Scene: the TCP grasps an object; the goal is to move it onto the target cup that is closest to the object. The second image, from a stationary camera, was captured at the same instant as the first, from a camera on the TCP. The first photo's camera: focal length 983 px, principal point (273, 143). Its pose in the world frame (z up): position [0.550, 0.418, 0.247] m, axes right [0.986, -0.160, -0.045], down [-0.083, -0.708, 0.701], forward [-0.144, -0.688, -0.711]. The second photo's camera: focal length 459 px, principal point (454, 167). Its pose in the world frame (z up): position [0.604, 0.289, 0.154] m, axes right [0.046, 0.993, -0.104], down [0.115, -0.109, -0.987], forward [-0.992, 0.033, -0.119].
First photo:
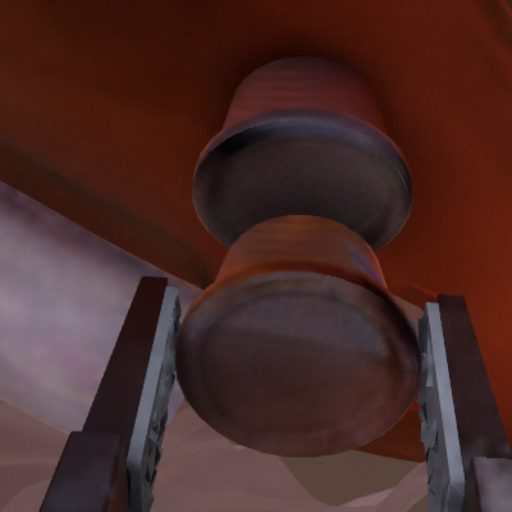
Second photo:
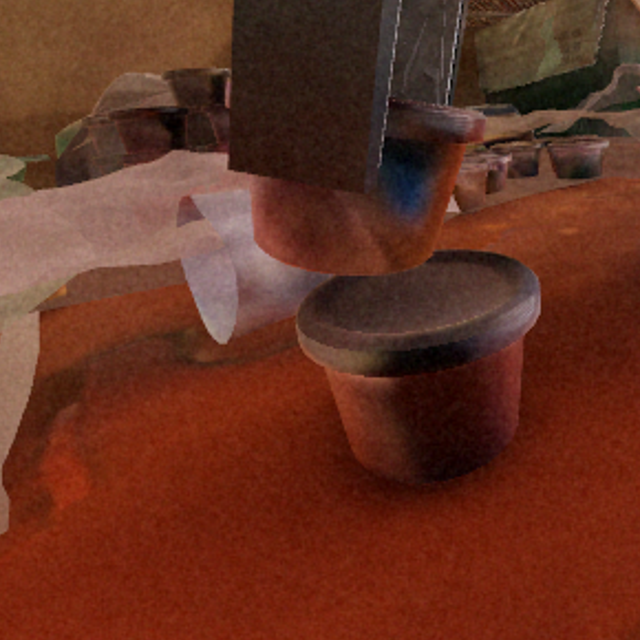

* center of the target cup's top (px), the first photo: (301, 204)
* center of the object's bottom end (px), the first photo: (301, 277)
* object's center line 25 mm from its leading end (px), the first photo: (297, 371)
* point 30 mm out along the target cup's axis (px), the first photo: (297, 340)
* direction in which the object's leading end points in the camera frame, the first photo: [0.05, -0.50, 0.86]
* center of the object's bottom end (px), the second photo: (347, 243)
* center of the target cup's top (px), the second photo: (418, 283)
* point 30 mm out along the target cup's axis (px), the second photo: (398, 110)
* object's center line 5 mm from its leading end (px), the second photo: (351, 215)
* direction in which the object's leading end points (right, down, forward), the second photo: [-0.15, 0.98, 0.14]
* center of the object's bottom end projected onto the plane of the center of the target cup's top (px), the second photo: (353, 288)
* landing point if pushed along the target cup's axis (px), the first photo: (302, 244)
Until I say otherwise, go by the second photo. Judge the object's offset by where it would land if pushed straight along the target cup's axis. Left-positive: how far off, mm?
11.2 mm
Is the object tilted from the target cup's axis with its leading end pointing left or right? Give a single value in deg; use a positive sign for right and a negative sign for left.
-14
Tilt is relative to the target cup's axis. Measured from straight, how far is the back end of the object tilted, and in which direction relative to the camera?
4°, toward the camera
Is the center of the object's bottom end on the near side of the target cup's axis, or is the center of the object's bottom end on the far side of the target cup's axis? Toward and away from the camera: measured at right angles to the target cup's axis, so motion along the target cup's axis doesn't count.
far side
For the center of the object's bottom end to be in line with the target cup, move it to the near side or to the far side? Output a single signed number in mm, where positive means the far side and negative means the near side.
-3.1
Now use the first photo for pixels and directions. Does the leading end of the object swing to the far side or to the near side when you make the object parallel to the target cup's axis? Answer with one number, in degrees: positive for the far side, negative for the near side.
-14
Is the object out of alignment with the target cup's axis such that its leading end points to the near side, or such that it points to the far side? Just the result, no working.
far side
